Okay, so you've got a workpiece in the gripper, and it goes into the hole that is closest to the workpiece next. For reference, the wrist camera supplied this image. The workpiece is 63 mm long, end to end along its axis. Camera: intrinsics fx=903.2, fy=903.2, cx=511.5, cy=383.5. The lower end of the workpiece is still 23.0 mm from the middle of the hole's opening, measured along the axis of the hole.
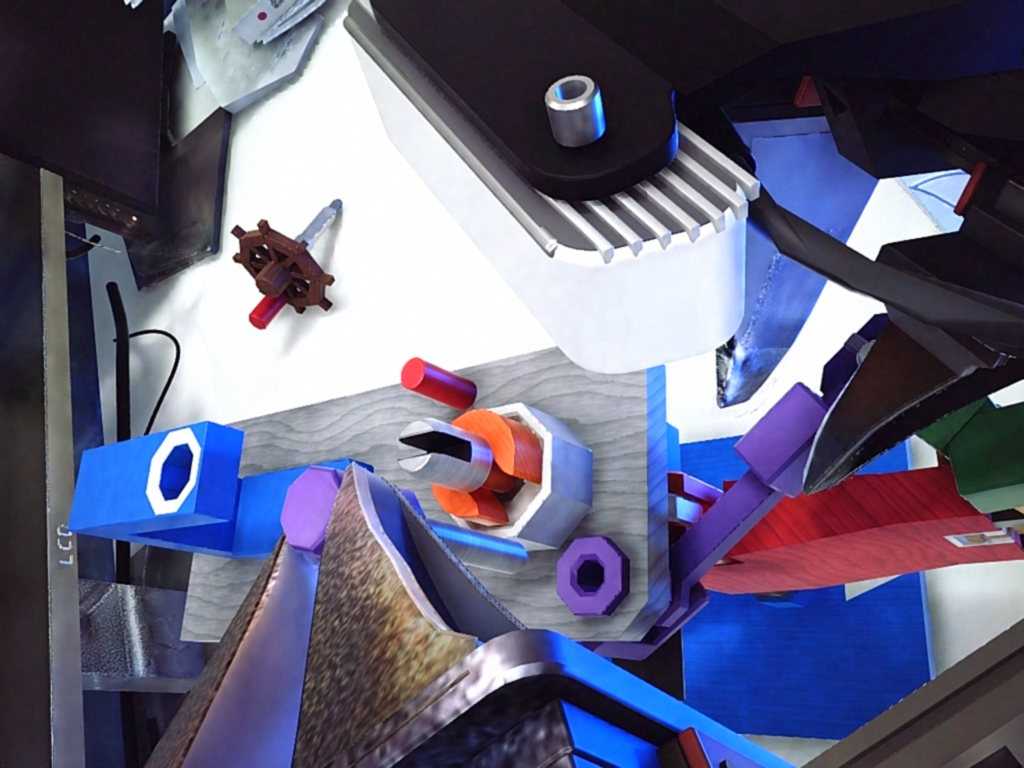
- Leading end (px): [521, 559]
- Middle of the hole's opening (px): [587, 575]
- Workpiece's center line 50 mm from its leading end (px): [364, 521]
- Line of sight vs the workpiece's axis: 34°
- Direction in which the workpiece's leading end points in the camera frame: [0.56, 0.29, 0.78]
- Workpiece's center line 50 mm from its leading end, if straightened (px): [350, 520]
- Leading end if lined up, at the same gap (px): [529, 561]
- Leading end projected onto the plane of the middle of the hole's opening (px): [579, 573]
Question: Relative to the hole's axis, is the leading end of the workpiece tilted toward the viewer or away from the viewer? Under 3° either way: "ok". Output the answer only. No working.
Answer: Away
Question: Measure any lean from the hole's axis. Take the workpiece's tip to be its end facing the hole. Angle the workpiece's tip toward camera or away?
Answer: toward
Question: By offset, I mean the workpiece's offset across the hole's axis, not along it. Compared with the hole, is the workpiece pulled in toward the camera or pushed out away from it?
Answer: Pushed out
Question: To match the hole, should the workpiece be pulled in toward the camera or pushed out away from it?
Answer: Pulled in
